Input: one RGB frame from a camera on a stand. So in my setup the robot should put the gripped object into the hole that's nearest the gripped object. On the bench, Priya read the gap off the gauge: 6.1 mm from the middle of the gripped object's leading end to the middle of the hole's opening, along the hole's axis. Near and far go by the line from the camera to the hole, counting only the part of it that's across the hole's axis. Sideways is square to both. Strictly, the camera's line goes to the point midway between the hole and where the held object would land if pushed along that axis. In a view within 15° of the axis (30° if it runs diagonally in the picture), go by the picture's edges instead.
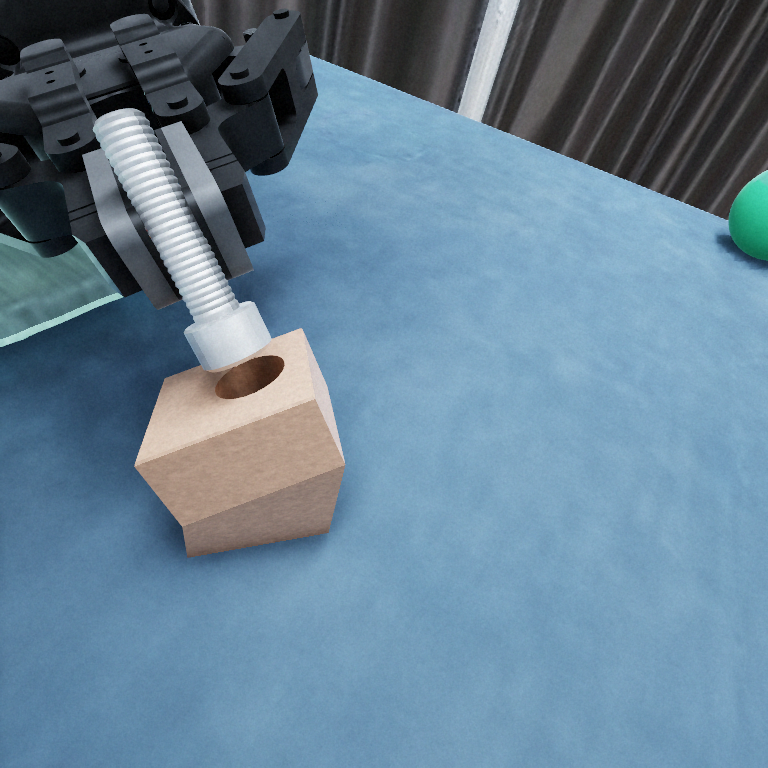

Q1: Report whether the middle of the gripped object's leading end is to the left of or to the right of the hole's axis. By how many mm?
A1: 0.0 mm
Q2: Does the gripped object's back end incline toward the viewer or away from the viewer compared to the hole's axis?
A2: Away
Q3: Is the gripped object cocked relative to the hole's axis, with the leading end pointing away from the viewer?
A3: No
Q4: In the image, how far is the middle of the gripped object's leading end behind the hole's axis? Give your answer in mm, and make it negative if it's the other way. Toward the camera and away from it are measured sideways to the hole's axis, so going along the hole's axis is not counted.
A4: -1.9
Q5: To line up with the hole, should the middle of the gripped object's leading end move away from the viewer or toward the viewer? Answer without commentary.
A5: Away
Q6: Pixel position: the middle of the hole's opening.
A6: (249, 376)
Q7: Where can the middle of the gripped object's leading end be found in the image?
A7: (239, 357)
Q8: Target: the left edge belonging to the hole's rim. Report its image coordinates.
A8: (215, 393)
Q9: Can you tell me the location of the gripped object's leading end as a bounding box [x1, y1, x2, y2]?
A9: [205, 341, 273, 374]
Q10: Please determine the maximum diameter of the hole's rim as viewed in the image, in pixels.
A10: 76 px
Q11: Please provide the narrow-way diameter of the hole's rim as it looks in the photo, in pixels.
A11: 32 px
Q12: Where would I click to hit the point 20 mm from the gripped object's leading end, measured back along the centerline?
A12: (195, 270)
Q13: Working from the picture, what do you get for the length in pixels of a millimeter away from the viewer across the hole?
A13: 1.9
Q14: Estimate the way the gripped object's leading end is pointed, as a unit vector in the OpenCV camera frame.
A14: [0.35, 0.87, 0.36]
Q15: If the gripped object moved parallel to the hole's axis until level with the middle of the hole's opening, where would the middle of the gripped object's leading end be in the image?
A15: (251, 379)
